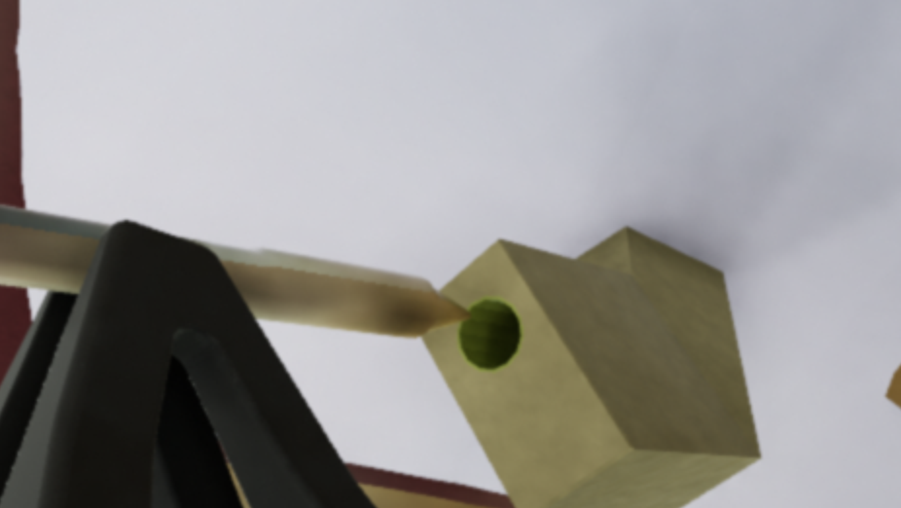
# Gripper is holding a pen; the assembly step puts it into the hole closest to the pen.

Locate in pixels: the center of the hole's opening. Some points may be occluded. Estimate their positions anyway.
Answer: (489, 334)
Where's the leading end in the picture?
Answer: (468, 315)
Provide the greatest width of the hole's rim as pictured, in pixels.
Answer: 70
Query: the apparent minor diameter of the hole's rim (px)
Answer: 60
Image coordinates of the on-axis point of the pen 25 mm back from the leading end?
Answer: (358, 298)
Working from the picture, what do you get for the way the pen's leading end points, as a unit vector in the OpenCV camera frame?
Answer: [0.79, 0.13, 0.60]
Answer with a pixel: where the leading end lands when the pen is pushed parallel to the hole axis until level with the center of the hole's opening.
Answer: (471, 315)
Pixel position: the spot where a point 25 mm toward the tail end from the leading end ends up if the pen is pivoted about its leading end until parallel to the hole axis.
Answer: (366, 295)
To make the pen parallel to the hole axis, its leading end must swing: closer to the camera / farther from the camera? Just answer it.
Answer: Farther
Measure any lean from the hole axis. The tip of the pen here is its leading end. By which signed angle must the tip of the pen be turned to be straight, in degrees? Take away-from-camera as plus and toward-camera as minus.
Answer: +3°
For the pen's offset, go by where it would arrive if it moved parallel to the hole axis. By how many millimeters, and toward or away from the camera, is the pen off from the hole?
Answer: 3.8 mm away from the camera.
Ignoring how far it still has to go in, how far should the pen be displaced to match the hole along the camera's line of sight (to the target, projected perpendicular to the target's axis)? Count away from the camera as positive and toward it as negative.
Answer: -3.8 mm
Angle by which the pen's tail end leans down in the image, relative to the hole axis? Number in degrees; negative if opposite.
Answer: 1
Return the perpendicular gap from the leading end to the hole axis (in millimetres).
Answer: 4.4
